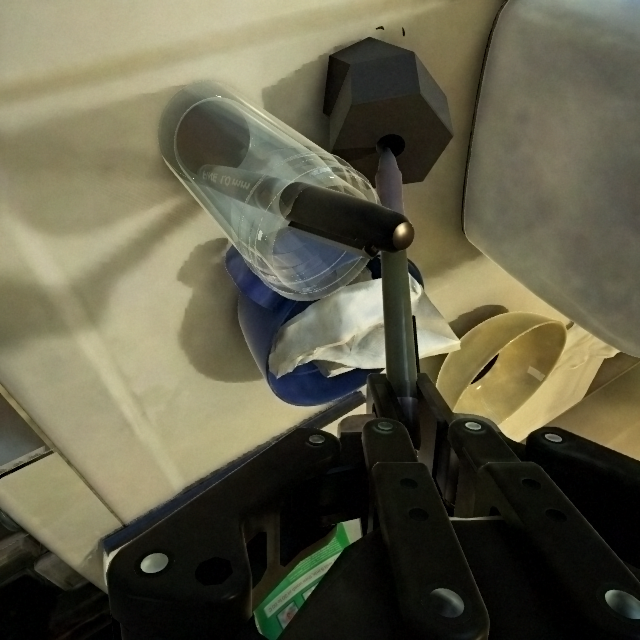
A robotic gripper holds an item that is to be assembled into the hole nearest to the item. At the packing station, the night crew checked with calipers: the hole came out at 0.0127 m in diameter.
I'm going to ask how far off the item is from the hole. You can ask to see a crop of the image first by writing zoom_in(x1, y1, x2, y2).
zoom_in(350, 110, 470, 230)
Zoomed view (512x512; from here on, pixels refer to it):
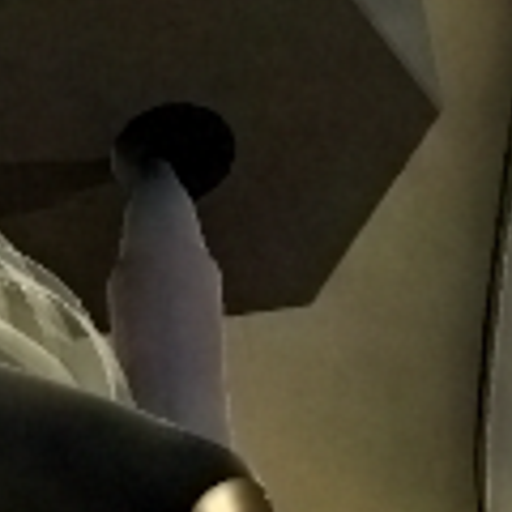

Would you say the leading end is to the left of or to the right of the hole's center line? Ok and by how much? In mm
left, 2 mm

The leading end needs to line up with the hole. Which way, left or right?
right

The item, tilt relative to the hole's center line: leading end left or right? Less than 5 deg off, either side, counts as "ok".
ok

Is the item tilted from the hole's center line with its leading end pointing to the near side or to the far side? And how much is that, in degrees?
near side, 3 deg

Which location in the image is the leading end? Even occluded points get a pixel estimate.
[156, 168]

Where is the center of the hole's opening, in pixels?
[173, 155]

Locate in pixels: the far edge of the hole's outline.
[177, 204]

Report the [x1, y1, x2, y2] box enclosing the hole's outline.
[111, 103, 235, 204]

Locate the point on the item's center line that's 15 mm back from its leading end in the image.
[163, 276]

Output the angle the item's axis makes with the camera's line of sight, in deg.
43 deg

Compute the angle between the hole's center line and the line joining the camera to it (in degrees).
39 deg

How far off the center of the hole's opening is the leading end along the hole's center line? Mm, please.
2 mm

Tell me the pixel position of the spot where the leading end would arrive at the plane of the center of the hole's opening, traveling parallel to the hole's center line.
[155, 156]
